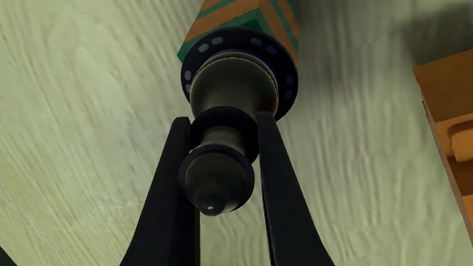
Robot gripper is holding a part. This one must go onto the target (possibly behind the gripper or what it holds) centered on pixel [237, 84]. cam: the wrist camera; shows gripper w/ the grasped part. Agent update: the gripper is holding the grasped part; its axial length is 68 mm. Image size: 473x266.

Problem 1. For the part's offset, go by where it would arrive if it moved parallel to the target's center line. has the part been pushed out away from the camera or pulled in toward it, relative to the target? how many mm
pulled in toward the camera, 0.9 mm

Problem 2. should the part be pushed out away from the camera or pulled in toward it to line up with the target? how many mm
pushed out away from the camera, 0.9 mm

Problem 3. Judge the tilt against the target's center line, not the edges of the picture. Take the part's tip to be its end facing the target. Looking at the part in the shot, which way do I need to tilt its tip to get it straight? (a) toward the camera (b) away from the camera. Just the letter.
a

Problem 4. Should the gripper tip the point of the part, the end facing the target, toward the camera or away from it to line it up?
Toward the camera

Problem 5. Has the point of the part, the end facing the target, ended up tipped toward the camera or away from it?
Away from it
